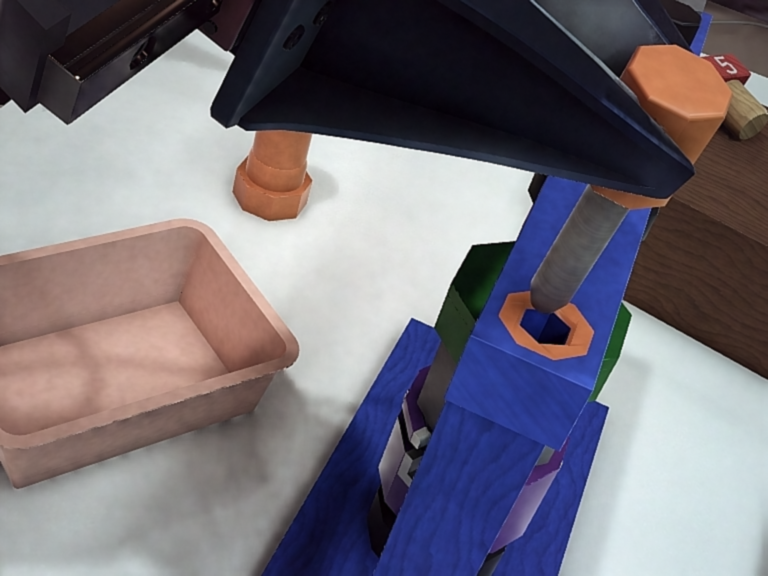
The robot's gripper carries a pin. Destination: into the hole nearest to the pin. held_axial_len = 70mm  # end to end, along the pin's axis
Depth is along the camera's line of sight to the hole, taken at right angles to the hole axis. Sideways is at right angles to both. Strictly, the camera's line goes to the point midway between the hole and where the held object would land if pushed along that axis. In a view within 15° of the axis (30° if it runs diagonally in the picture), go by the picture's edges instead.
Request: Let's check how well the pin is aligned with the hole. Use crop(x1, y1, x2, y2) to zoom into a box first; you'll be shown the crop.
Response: crop(420, 120, 680, 380)
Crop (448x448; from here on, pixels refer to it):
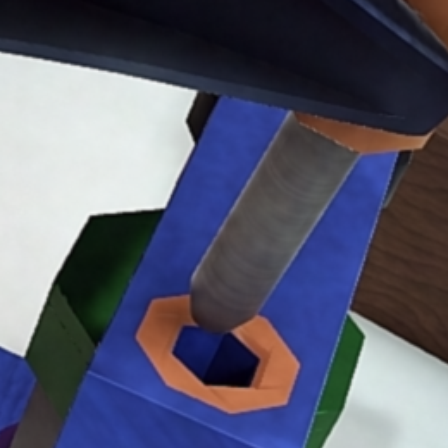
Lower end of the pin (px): [211, 315]
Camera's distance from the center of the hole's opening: 25.4 cm
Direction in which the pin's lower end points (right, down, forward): [-0.26, 0.60, 0.75]
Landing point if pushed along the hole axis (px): [202, 335]

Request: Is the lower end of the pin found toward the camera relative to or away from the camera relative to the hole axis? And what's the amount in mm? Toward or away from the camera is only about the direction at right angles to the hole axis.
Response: 1.6 mm away

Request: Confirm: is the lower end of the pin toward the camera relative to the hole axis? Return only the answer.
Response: No

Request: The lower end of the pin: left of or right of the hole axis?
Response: Left

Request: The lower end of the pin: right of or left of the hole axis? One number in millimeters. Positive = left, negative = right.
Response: 2.8

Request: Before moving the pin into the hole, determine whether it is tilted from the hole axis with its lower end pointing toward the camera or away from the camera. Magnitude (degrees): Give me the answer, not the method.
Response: 8° away
